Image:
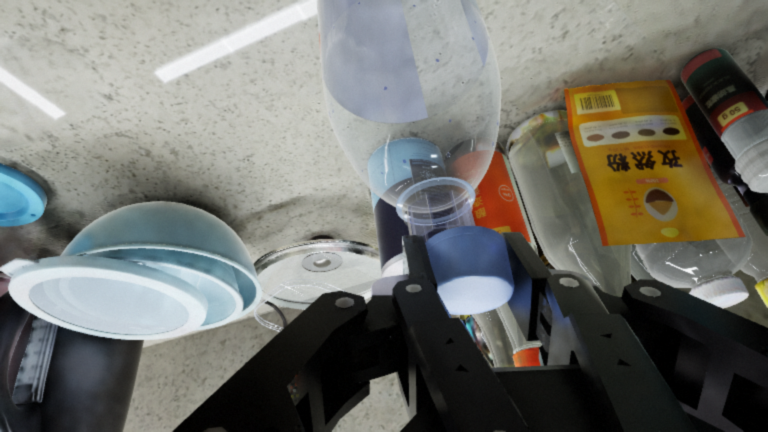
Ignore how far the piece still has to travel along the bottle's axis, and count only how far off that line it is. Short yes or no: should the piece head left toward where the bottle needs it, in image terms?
Yes
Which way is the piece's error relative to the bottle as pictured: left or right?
Right
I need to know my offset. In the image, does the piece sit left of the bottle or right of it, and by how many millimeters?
Right of it, 5.9 mm
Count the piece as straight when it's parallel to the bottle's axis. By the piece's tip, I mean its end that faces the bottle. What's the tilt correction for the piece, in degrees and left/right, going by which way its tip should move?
4° left
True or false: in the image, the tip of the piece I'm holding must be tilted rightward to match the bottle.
False
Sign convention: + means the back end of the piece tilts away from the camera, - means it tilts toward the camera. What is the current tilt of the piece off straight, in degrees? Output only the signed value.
-5
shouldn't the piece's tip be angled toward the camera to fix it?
yes
